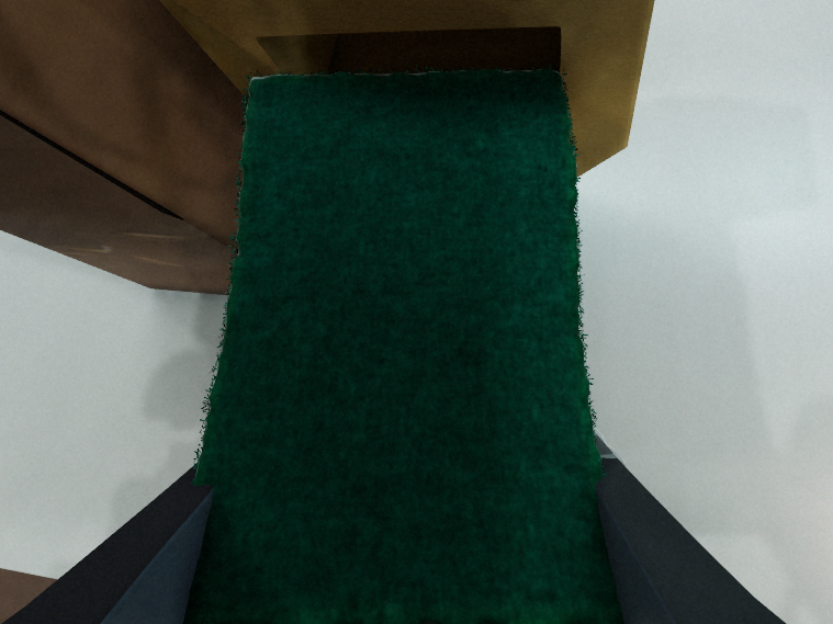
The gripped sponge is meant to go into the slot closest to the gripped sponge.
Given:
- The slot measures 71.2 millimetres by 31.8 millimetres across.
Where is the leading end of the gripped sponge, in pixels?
(411, 104)
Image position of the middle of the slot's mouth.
(414, 78)
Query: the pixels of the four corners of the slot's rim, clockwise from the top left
(253, 36), (560, 25), (561, 117), (312, 115)
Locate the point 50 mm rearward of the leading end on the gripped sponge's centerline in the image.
(407, 308)
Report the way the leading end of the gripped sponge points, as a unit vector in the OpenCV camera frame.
[-0.01, -0.93, 0.37]
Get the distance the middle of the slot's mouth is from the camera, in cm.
13.6 cm
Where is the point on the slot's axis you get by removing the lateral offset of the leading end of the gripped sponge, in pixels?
(409, 104)
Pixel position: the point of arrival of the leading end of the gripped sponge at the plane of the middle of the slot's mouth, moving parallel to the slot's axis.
(416, 78)
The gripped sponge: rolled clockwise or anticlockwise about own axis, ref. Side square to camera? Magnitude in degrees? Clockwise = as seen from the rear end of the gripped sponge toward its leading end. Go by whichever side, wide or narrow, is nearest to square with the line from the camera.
Anticlockwise, 6°
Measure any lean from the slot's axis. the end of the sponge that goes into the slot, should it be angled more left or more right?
right
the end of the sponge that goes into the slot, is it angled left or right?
left
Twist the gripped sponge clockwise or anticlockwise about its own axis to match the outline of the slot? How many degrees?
Anticlockwise, 11°
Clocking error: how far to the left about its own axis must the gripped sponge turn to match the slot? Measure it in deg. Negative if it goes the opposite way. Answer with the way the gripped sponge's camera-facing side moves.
+11
